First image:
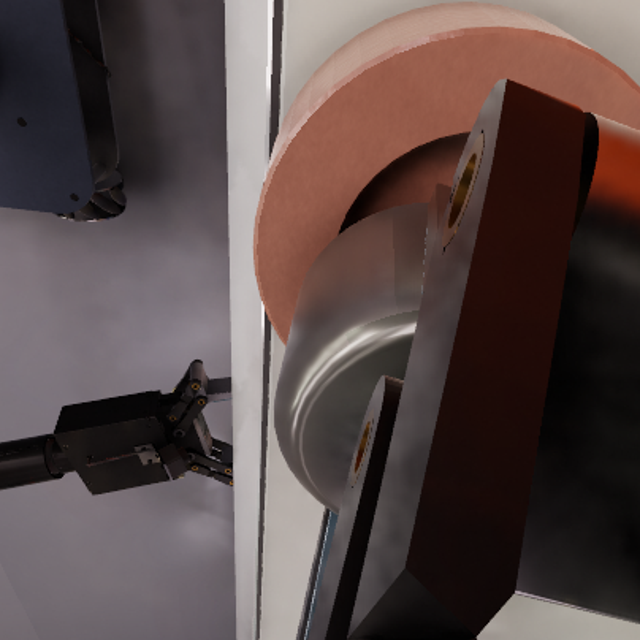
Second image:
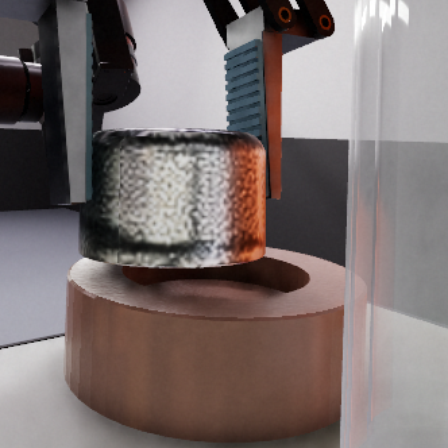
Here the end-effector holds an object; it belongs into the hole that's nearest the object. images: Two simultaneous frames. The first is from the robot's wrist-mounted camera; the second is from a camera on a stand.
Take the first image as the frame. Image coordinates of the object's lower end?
(428, 328)

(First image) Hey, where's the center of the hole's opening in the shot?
(469, 272)

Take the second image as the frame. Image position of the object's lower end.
(172, 251)

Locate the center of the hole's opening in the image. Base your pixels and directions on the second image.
(215, 270)

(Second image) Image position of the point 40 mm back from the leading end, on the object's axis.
(174, 136)

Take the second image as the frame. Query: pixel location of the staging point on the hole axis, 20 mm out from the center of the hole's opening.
(217, 212)

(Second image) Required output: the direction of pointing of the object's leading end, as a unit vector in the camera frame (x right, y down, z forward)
[-0.01, 1.00, -0.07]

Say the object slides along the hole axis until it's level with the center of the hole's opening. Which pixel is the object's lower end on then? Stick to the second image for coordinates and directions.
(171, 269)

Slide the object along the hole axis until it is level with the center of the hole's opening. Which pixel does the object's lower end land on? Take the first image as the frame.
(426, 313)

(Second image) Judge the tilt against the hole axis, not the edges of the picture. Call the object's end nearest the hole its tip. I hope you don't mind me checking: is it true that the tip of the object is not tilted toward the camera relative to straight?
No

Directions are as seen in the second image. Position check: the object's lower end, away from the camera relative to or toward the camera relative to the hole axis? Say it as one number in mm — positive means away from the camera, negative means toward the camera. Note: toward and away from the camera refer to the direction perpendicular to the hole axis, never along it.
-2

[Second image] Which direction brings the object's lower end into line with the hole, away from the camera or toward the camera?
Away

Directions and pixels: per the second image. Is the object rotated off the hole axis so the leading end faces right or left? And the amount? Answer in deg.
Right, 1°
